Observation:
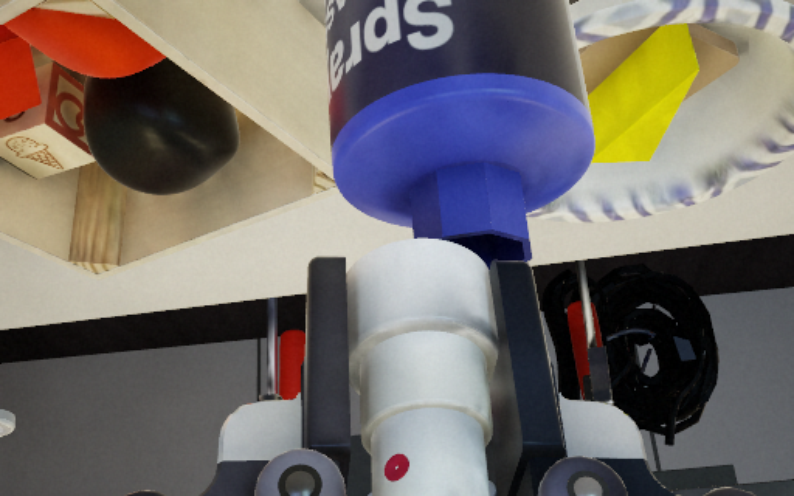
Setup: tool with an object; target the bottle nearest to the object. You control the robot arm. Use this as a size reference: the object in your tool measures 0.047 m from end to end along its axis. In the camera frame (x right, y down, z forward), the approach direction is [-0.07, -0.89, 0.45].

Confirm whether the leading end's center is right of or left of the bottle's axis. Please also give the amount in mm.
11.1 mm left
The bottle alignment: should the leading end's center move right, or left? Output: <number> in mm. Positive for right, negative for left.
11.1
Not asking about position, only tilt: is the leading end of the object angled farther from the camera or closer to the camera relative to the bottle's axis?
farther
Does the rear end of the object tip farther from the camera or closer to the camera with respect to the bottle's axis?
closer
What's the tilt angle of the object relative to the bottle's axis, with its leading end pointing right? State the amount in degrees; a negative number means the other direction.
-1
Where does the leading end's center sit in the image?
(416, 288)
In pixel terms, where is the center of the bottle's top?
(475, 258)
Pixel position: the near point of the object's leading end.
(409, 237)
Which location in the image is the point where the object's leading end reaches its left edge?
(341, 296)
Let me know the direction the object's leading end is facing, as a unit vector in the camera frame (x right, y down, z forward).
[-0.05, -0.74, 0.68]
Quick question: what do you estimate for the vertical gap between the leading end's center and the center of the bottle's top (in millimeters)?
5.2
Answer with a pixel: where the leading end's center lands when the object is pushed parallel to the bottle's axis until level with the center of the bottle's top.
(414, 263)
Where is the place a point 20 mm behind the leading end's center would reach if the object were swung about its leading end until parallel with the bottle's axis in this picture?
(425, 395)
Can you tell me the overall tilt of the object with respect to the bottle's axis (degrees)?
16
